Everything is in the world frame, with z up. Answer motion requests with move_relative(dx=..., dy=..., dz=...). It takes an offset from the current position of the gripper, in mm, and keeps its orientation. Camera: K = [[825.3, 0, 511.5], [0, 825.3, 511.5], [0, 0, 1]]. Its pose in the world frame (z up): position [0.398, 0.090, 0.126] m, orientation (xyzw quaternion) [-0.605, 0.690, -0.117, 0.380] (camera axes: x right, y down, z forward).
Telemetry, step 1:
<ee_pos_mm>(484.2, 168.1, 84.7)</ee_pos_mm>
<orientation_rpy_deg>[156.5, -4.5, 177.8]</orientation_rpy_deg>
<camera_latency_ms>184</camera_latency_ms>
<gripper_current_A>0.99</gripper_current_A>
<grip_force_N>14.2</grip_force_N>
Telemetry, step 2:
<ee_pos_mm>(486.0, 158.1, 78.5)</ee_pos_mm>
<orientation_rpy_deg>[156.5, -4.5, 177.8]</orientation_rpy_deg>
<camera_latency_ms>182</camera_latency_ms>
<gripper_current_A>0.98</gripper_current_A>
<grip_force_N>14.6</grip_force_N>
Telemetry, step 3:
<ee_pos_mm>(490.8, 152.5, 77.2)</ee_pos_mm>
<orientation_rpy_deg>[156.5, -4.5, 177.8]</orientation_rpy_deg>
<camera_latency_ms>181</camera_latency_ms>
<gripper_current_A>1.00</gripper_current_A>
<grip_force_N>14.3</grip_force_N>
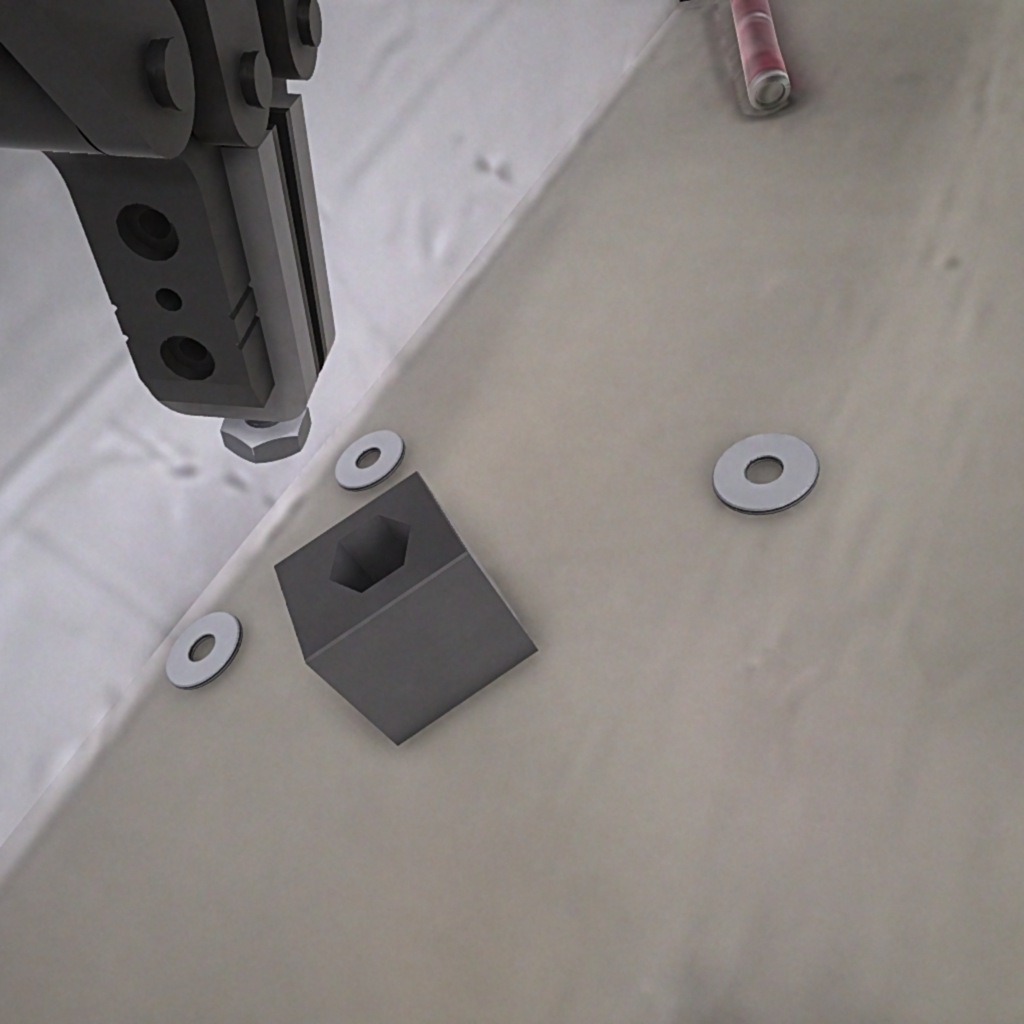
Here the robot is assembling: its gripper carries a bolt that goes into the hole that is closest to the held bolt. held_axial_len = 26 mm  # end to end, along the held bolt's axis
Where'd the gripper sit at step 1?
(484.2, 168.1, 84.7)

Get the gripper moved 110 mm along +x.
move_relative(dx=110.0, dy=0.0, dz=0.0)
